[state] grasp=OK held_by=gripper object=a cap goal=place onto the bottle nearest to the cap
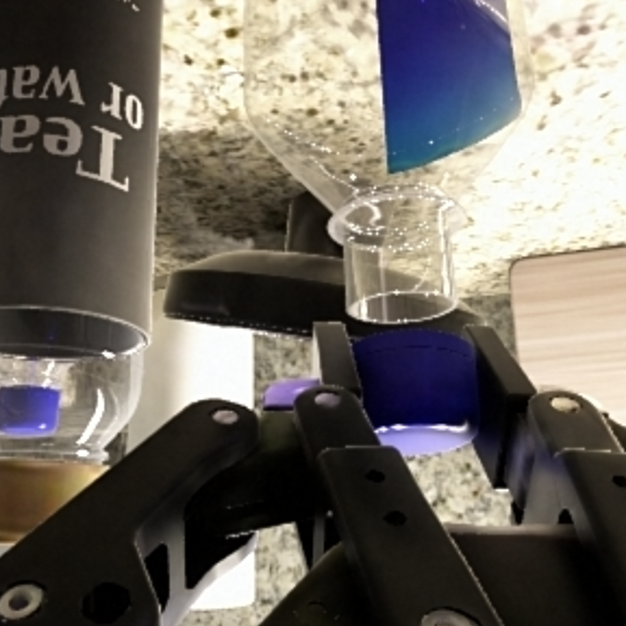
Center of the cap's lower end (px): (406,356)
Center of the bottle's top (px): (401,307)
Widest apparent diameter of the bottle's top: 112 px
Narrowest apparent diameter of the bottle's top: 32 px
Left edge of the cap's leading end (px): (340,359)
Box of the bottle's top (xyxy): [346, 289, 458, 322]
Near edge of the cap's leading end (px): (404,329)
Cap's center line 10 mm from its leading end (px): (409,397)
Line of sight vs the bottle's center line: 73°
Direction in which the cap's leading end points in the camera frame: [0.02, -0.90, 0.44]
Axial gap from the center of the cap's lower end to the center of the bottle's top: 11.1 mm
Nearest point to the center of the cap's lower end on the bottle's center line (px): (404,354)
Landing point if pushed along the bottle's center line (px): (402,309)

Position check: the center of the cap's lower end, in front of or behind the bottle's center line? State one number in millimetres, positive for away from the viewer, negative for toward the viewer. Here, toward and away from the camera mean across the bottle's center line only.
+1.7

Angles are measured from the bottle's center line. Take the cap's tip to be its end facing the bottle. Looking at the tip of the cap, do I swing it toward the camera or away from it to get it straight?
Toward

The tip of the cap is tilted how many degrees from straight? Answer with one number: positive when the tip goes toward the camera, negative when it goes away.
-9°
